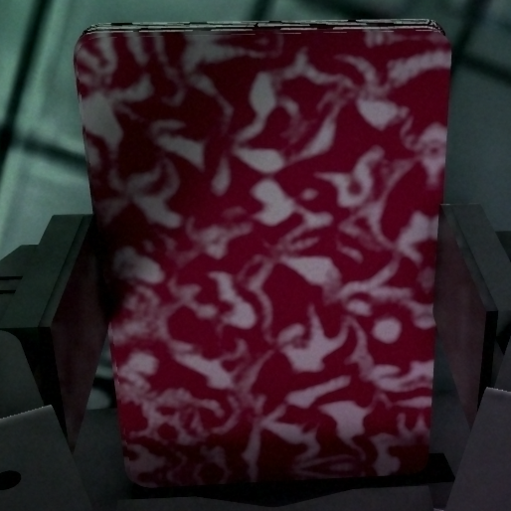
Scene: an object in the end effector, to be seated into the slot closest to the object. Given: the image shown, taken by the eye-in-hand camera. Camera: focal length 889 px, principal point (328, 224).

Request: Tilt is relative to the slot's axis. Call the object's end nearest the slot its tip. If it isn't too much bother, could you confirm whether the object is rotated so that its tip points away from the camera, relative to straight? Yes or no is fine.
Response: Yes
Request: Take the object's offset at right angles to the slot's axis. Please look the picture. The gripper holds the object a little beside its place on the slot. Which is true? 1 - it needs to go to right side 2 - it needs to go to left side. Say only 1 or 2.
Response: 1
